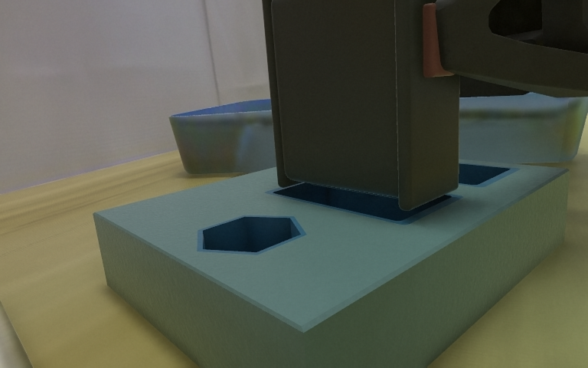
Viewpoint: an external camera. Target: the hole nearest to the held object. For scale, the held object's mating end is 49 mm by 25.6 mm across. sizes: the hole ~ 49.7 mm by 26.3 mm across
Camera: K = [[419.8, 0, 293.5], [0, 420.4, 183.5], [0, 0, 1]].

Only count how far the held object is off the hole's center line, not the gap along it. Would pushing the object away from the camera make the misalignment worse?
No
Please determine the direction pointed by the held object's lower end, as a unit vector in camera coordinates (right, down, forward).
[0.08, 0.97, 0.23]
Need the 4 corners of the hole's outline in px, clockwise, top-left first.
(271, 192), (326, 176), (453, 196), (399, 221)
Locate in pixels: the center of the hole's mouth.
(355, 194)
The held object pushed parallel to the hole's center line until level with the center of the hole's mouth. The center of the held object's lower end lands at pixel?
(361, 195)
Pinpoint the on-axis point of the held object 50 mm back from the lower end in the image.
(354, 15)
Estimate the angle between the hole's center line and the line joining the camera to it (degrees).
74°
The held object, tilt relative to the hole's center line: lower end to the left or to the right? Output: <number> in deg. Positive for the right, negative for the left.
0
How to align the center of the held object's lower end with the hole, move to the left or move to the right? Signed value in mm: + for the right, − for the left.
-1.9
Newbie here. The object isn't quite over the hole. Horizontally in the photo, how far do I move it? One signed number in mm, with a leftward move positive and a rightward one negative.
+1.9 mm
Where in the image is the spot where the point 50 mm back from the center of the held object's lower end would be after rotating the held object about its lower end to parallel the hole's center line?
(353, 14)
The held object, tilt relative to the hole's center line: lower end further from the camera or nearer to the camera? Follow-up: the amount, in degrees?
Nearer, 1°
